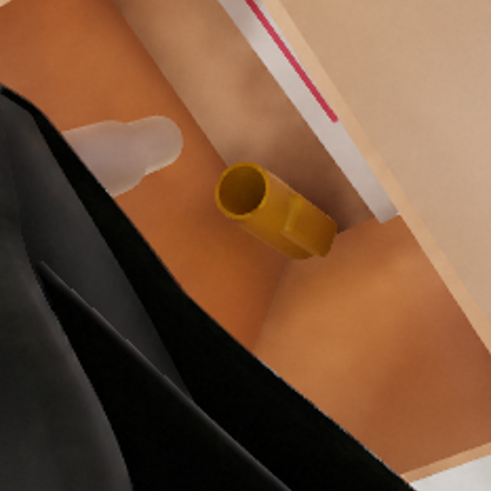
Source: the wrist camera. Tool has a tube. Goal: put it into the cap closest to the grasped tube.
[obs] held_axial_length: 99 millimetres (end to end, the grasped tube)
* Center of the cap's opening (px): [242, 190]
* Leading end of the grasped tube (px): [157, 141]
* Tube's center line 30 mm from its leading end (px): [104, 160]
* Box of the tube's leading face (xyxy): [133, 115, 182, 166]
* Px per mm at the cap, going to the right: 5.7
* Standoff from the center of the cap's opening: 25.1 mm
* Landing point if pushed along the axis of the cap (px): [224, 187]
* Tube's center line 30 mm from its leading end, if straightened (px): [56, 71]

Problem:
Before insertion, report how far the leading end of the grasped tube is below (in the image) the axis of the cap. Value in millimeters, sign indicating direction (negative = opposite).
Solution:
-0.9

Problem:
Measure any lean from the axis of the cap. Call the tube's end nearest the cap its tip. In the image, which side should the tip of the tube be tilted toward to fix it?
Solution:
Right

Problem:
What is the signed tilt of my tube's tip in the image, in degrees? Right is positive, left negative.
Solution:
-11°

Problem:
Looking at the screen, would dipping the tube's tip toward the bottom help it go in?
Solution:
Yes

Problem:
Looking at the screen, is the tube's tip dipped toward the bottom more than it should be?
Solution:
No
